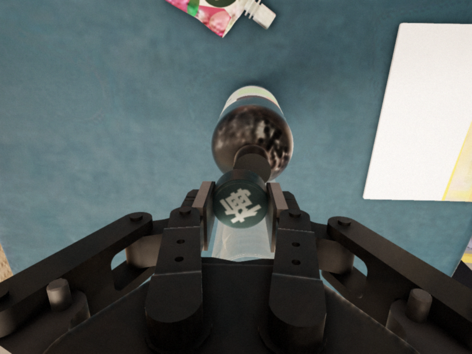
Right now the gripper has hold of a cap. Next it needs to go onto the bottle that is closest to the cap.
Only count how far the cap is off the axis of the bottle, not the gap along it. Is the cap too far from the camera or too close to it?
Too far from the camera, by 3.7 mm.
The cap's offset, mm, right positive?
-6.4 mm
